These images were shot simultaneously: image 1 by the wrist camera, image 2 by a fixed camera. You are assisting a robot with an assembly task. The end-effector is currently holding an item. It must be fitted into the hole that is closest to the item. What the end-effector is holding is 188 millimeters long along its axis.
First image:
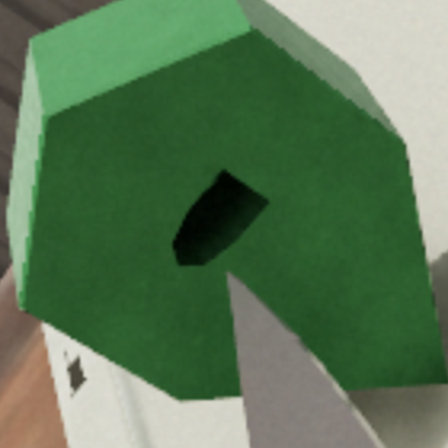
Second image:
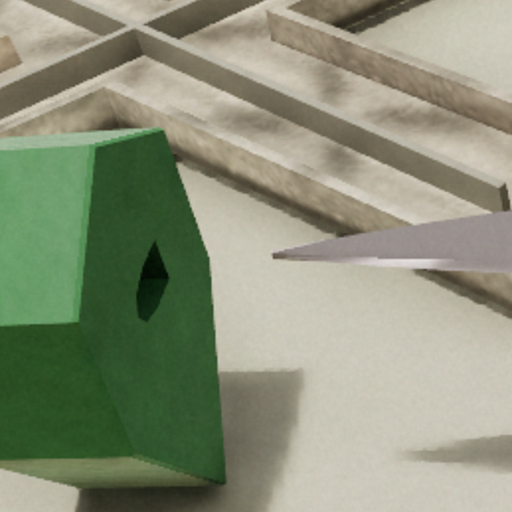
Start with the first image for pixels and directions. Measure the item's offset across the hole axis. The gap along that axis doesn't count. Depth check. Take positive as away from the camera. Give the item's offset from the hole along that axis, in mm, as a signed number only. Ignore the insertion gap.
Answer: -3.1
